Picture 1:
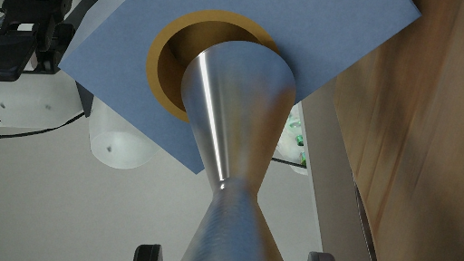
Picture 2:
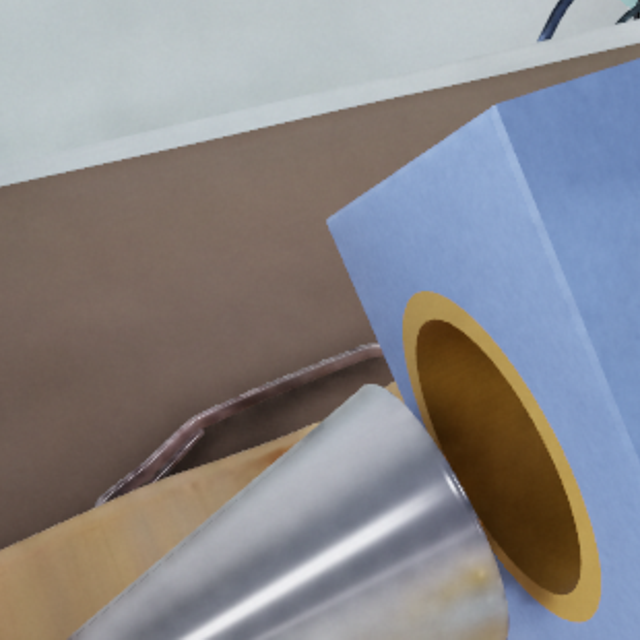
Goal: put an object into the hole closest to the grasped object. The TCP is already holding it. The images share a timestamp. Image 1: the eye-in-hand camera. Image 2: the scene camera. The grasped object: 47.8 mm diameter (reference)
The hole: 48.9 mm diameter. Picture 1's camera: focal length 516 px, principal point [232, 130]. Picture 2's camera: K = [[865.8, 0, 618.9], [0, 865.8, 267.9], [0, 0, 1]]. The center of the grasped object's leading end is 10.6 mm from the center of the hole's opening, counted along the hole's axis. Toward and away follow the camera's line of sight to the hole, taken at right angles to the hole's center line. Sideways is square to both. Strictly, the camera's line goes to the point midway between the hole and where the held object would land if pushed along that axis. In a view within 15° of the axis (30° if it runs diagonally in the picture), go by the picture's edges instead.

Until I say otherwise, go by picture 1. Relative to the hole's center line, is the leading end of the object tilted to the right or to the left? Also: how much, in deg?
Right, 1°
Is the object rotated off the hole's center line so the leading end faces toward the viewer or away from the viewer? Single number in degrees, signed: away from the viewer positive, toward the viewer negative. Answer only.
1
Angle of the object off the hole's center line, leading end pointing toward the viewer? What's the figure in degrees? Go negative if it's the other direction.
-1
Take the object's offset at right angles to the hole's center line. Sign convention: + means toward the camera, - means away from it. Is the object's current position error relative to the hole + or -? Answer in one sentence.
The error is -.
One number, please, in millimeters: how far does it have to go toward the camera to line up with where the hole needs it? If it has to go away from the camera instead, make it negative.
+2.6 mm
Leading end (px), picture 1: [238, 92]
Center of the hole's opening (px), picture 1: [214, 73]
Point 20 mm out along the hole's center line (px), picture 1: [212, 99]
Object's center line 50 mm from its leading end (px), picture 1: [235, 170]
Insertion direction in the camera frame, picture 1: [0.00, -0.60, 0.80]
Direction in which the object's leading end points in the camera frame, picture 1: [0.03, -0.59, 0.81]
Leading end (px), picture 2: [428, 514]
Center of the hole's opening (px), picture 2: [490, 457]
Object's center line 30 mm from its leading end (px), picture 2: [249, 618]
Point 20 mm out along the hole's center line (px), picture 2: [377, 521]
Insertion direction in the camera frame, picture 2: [0.78, -0.37, 0.51]
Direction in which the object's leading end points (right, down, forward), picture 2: [0.77, -0.36, 0.53]
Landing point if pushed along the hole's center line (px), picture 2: [483, 482]
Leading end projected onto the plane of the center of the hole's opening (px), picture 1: [238, 79]
